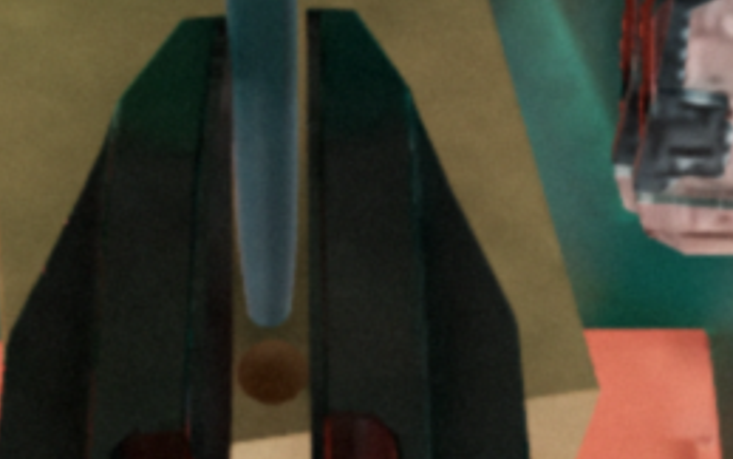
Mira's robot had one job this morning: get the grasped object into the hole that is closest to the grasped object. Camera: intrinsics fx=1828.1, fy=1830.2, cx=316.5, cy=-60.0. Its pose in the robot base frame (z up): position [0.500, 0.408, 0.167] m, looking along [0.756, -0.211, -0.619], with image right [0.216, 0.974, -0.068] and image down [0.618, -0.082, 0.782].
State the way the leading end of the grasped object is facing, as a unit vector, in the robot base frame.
[0.97, -0.22, 0.02]
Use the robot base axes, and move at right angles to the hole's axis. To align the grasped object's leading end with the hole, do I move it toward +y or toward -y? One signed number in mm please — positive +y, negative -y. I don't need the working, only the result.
1
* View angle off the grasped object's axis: 28°
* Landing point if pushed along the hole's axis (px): (268, 322)
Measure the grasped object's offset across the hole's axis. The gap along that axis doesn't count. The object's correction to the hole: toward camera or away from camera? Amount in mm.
Toward camera, 6 mm.
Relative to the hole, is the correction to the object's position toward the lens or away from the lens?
Toward the lens
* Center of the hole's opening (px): (272, 371)
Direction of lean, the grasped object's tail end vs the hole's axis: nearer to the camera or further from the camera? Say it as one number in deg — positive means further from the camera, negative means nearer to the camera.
1
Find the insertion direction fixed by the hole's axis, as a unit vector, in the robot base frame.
[0.97, -0.25, 0.00]
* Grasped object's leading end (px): (269, 312)
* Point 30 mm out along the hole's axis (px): (276, 249)
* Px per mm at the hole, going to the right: 8.4
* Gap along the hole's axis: 3 mm
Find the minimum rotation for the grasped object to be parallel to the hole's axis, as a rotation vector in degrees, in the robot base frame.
[0, 1, -2]
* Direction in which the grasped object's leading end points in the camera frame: [-0.01, 0.63, 0.77]
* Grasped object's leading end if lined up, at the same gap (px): (272, 361)
